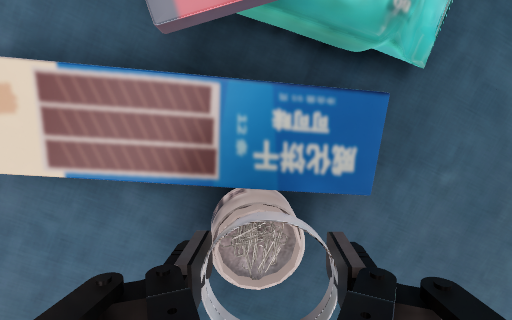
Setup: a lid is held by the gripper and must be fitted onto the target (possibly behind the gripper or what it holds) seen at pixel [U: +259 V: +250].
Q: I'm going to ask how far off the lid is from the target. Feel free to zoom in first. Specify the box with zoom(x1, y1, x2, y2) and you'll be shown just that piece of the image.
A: zoom(130, 70, 380, 320)
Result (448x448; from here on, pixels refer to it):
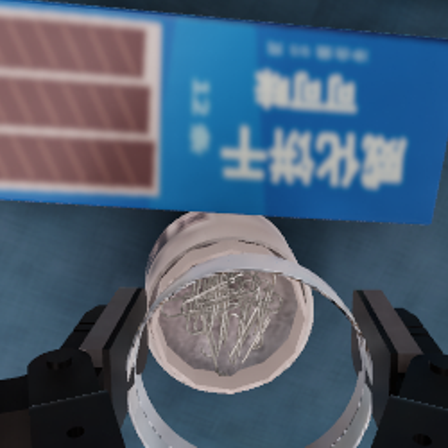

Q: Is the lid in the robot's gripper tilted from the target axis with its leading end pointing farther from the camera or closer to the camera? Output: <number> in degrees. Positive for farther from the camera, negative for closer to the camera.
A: 7

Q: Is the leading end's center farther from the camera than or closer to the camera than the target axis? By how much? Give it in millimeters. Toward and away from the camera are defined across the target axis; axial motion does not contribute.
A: closer, 8.3 mm

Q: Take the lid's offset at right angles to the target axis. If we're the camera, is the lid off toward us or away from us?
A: toward us

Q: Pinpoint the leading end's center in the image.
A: (248, 359)

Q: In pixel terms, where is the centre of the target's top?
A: (231, 324)

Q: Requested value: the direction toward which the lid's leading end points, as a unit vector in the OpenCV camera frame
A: [0.04, -0.15, 0.99]

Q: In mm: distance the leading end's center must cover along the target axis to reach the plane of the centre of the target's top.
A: 33.1 mm

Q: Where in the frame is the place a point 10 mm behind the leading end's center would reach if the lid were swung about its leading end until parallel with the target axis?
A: (254, 383)

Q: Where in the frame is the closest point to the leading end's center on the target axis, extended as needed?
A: (246, 389)

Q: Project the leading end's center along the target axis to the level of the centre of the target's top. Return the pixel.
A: (233, 299)

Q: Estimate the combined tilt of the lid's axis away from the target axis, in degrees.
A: 10°
